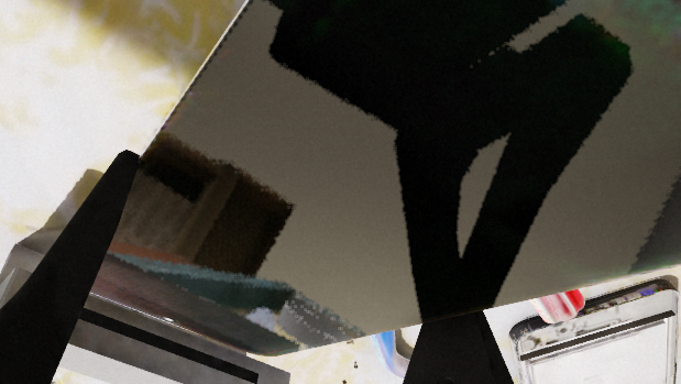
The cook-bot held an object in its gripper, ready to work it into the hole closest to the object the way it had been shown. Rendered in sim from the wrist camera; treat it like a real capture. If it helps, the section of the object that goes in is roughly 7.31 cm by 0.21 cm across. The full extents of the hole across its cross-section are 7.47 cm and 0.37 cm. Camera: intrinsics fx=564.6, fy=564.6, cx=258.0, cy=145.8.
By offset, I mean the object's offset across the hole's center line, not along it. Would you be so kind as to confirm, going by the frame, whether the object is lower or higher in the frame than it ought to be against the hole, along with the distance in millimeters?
Higher, 7.3 mm
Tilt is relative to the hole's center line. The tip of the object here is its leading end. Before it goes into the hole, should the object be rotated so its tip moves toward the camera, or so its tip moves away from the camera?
It should be rotated so its tip moves toward the camera.
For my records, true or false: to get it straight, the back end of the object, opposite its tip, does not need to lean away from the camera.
False
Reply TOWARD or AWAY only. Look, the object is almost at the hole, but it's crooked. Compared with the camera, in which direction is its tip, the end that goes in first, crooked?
AWAY
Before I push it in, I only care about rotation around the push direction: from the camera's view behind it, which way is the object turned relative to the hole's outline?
Clockwise
